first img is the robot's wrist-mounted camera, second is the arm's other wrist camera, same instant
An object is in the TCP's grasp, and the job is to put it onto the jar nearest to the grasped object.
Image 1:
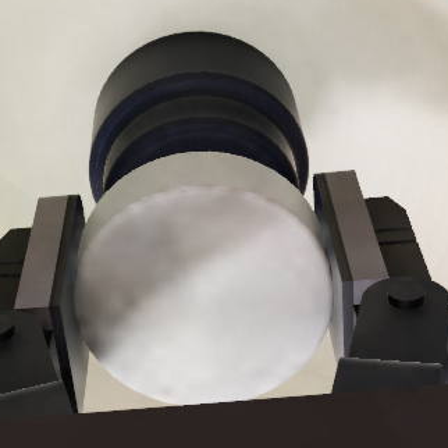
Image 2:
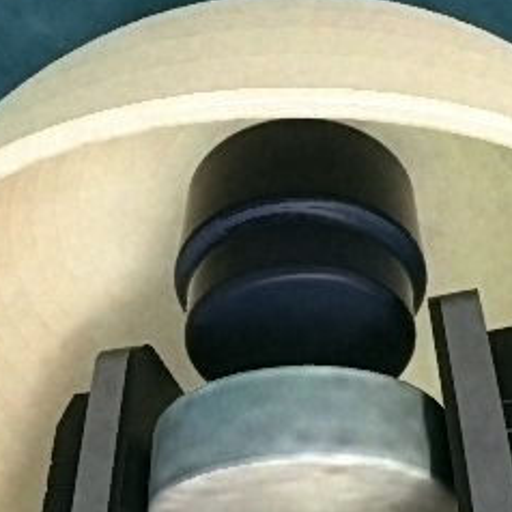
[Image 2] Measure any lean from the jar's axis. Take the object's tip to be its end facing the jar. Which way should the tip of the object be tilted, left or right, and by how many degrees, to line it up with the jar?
Right, 2 degrees
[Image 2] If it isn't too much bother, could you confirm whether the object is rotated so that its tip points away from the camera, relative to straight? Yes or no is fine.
No
